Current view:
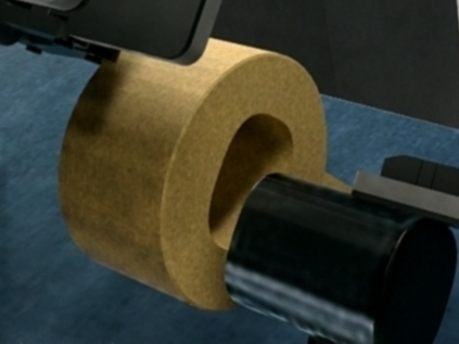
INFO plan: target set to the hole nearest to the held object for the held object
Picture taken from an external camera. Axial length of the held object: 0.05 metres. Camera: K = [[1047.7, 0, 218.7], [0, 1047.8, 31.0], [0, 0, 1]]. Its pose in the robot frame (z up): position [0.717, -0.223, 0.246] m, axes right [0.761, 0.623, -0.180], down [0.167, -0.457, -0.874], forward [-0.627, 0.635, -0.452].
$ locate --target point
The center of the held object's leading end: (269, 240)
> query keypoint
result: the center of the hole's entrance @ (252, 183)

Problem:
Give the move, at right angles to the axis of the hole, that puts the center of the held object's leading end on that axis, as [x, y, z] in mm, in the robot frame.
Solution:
[0.0, 8.8, 10.3]

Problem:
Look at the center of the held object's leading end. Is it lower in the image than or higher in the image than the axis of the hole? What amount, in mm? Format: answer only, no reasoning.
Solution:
lower, 13.5 mm

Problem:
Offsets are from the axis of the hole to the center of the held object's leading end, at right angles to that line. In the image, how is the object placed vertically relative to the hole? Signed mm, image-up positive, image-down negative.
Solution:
-13.5 mm

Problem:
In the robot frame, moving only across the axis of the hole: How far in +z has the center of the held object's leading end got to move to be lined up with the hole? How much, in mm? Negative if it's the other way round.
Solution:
10.3

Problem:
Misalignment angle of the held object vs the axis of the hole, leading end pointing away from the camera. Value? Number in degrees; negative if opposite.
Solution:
6

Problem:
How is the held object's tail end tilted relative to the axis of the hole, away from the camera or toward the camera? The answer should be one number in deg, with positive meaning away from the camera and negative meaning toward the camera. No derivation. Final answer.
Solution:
-6

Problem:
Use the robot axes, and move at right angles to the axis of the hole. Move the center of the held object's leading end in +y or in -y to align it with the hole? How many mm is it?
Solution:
+y, 8.8 mm

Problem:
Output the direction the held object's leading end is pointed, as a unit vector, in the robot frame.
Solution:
[-0.99, 0.06, -0.08]

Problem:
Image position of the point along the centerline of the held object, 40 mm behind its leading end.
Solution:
(387, 282)

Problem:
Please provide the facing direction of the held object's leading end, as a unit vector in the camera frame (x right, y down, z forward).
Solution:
[-0.70, -0.12, 0.70]

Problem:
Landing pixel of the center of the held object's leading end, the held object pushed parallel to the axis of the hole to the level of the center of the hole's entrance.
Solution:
(240, 229)

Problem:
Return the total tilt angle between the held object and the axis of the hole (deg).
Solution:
6°
